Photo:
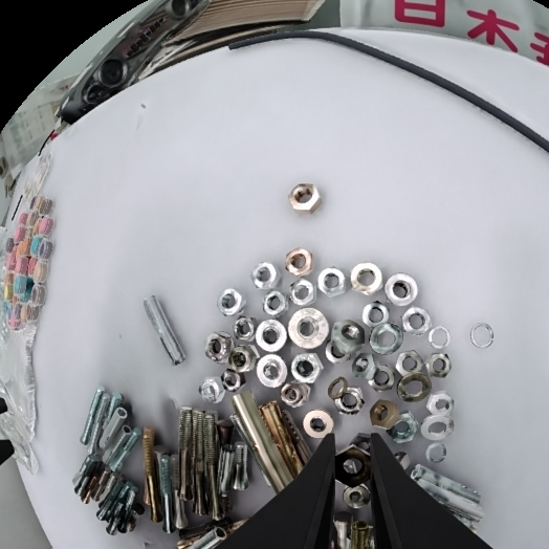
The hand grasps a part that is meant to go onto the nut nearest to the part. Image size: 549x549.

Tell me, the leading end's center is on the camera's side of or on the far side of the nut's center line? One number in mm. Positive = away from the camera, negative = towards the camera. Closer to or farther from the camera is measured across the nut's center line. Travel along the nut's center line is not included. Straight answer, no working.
-4.9
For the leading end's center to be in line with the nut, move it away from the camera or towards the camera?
away
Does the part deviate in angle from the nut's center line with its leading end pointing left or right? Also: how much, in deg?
left, 4 deg
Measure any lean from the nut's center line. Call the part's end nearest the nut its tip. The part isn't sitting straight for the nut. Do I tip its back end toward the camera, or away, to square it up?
Away
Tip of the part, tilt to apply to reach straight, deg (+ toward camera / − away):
14°
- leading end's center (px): (352,464)
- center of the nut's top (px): (362,448)
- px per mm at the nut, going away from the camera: 1.8
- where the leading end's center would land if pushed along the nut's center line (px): (357,438)
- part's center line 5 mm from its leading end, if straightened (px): (351,469)
